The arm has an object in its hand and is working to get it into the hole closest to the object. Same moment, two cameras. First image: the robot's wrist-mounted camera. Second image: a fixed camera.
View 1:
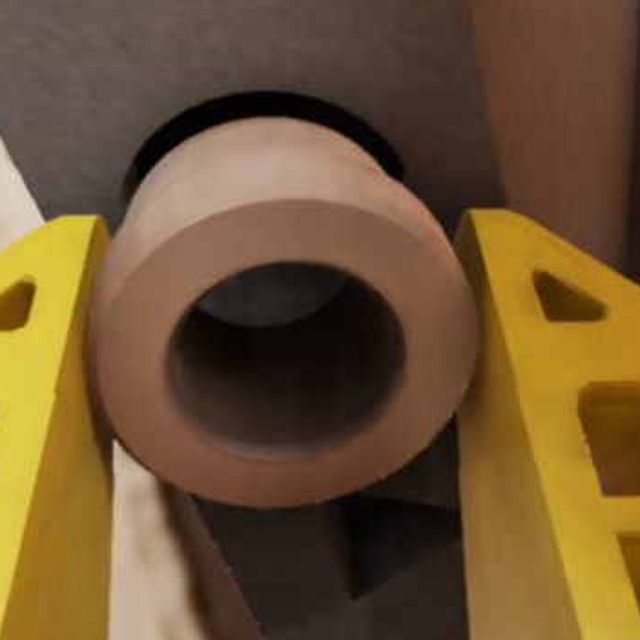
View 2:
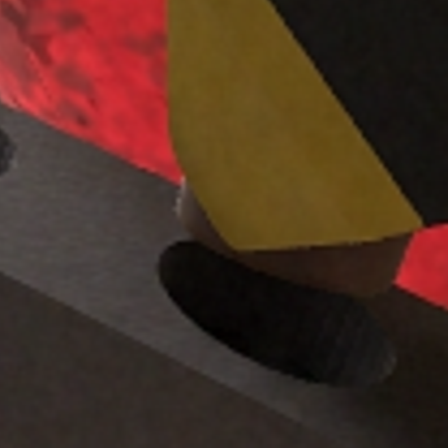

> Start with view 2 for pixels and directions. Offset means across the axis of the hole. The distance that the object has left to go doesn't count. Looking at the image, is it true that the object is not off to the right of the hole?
Yes
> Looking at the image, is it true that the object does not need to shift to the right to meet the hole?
No
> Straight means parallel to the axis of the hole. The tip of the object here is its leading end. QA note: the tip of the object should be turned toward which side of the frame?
Left
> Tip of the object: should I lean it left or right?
Left.
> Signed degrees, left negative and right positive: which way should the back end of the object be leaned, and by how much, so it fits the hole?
+5°
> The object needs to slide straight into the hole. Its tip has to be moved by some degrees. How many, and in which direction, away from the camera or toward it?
9 degrees, away from the camera.
